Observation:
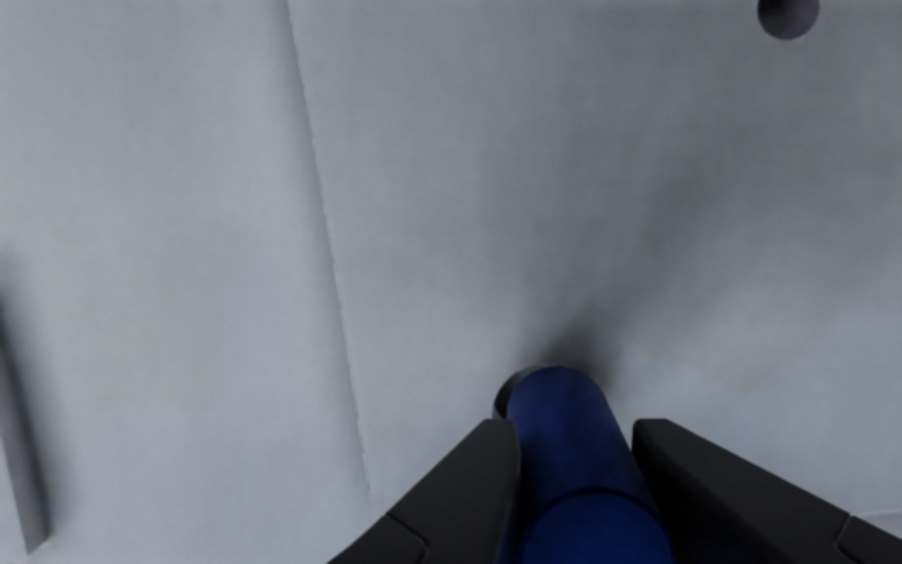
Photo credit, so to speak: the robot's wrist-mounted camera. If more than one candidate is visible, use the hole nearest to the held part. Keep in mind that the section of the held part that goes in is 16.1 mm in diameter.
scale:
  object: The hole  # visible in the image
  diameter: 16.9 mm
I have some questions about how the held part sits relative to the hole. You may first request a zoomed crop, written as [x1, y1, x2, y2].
[390, 244, 710, 564]
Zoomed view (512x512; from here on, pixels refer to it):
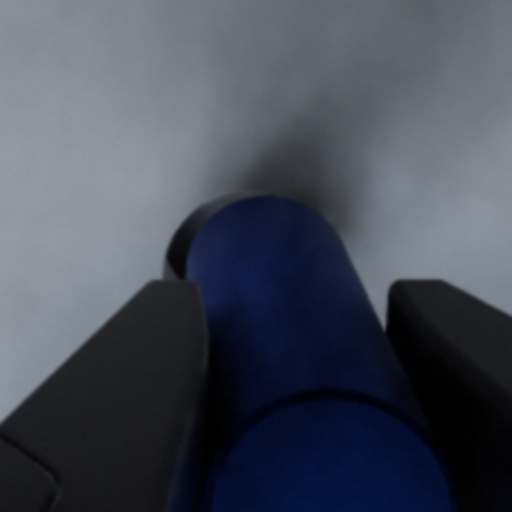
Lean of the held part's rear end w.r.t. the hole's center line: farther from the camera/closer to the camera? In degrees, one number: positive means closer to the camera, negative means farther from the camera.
1.2
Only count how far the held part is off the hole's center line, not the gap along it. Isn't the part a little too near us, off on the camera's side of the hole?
Yes
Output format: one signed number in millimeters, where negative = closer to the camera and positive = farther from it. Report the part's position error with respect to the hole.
-1.7
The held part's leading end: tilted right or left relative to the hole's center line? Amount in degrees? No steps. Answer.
0.0°
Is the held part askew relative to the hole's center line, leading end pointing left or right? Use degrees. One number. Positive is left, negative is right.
0.0
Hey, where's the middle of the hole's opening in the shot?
(247, 273)
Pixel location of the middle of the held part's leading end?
(267, 271)
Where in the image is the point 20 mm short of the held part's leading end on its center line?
(287, 343)
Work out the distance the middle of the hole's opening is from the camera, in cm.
14.2 cm
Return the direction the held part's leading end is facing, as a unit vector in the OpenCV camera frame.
[0.04, -0.15, 0.99]
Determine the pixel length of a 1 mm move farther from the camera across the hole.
9.3
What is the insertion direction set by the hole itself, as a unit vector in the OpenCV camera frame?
[0.04, -0.17, 0.98]
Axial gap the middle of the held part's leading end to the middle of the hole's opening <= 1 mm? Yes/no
no
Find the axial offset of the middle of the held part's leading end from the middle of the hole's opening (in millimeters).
5.7
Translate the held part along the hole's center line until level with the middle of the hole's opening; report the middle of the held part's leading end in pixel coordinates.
(262, 253)
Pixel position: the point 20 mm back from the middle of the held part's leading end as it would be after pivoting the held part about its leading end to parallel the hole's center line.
(288, 348)
